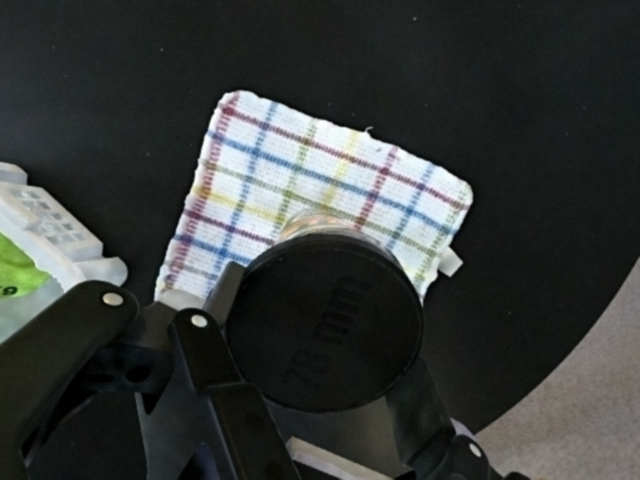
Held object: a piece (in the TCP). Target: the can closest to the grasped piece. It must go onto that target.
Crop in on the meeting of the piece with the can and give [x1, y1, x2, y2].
[170, 70, 540, 440]
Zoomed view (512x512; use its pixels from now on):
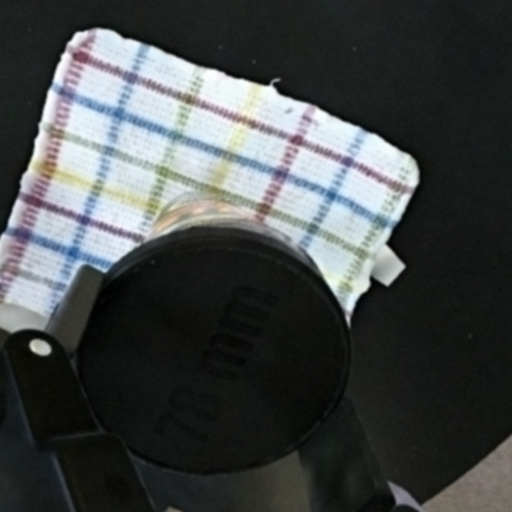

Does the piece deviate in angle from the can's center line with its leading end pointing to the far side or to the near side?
near side

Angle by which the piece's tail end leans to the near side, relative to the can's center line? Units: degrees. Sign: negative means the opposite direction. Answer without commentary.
-11

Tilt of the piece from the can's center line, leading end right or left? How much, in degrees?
right, 4 degrees

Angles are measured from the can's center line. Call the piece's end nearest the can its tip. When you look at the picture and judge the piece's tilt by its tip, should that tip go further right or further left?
The tip should go further left.
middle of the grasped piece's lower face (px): (211, 351)
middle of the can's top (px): (223, 329)
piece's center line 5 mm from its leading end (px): (212, 361)
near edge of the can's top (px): (200, 219)
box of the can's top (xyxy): [110, 218, 333, 435]
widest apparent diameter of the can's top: 227 px
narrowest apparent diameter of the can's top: 217 px
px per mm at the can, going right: 3.0
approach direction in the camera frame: [-0.05, -0.14, 0.99]
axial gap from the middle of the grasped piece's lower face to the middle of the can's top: 15.9 mm
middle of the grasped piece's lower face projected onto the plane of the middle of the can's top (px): (208, 333)
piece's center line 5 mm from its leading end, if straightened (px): (213, 357)
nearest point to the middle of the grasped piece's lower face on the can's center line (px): (228, 347)
